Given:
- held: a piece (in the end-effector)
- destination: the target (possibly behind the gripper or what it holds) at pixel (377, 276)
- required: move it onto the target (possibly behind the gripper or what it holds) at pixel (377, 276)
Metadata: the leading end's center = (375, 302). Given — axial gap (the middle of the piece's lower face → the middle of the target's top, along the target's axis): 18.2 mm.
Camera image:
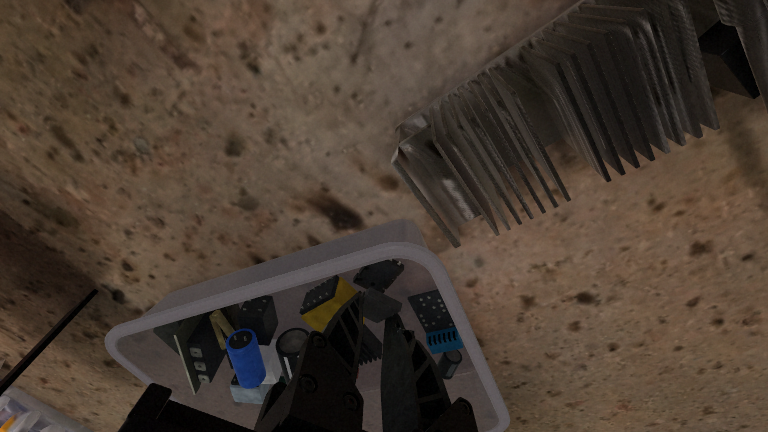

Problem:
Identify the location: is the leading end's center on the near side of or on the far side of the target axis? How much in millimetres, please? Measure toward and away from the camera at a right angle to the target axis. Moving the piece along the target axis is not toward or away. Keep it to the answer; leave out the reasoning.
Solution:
Far side, 1.6 mm

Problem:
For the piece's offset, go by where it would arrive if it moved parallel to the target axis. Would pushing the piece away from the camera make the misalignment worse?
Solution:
Yes

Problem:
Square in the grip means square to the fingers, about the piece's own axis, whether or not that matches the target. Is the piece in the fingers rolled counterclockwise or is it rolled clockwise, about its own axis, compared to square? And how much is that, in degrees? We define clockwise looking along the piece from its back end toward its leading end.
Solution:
0°

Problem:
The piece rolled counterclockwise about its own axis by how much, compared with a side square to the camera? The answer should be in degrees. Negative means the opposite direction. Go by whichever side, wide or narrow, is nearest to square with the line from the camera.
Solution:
-21

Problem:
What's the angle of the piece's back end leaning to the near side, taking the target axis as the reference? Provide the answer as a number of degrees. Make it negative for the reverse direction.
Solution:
-18
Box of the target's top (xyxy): [352, 254, 404, 296]
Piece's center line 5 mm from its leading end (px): (372, 310)
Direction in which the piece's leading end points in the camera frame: [0.25, -0.74, 0.62]
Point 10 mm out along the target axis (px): (376, 288)
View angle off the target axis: 43°
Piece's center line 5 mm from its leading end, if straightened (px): (374, 309)
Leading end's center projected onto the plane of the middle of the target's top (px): (378, 278)
